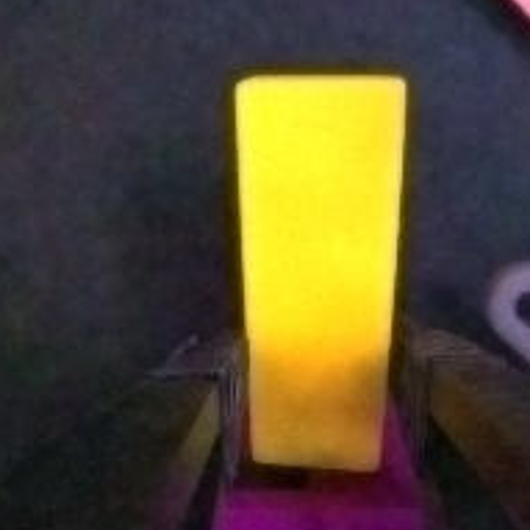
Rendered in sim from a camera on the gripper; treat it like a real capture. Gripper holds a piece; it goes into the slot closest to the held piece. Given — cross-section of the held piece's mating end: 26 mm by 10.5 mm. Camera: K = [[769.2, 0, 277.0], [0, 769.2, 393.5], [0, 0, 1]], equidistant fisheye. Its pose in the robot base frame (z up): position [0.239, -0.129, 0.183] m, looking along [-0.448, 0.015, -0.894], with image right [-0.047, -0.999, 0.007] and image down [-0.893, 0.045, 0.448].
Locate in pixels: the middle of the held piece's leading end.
(317, 454)
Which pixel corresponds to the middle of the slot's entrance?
(242, 472)
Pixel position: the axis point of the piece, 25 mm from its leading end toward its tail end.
(319, 350)
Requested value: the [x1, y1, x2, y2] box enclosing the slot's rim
[170, 455, 312, 489]
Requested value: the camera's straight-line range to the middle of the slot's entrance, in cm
15.6 cm
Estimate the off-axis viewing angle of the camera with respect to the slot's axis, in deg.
58°
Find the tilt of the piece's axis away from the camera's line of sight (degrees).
51°
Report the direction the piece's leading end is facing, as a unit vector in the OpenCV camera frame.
[0.02, 0.82, 0.57]
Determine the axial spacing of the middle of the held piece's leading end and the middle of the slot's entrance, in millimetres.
1.7 mm
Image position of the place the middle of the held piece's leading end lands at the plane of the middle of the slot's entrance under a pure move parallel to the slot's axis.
(317, 461)
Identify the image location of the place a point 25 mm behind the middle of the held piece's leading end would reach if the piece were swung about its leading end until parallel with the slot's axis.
(322, 342)
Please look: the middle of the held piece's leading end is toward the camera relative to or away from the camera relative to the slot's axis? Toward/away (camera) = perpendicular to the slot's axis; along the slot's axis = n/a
Away
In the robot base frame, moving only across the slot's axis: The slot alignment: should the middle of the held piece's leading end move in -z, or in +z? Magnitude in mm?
+z, 4.2 mm
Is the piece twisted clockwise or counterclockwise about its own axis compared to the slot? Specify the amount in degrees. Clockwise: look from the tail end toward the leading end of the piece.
Clockwise, 9°
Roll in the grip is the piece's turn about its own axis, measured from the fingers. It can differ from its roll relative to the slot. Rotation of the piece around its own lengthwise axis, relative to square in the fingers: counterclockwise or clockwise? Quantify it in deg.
Clockwise, 10°
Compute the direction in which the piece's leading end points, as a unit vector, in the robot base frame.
[-0.99, 0.03, -0.14]
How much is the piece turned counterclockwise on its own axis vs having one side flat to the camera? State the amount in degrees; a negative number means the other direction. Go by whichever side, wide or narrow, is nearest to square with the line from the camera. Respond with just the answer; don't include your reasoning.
-6
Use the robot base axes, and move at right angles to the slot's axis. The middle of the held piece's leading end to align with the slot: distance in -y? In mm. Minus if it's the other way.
-15.3
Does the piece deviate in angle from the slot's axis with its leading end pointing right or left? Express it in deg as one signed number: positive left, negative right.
-2
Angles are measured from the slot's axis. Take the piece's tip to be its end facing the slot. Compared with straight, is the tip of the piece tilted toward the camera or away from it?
The tip is tilted 8° away from the camera.
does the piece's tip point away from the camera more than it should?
yes
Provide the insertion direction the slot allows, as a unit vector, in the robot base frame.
[-1.00, 0.06, 0.00]
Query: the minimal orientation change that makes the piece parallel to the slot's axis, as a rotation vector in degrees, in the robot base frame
[0, 8, -2]
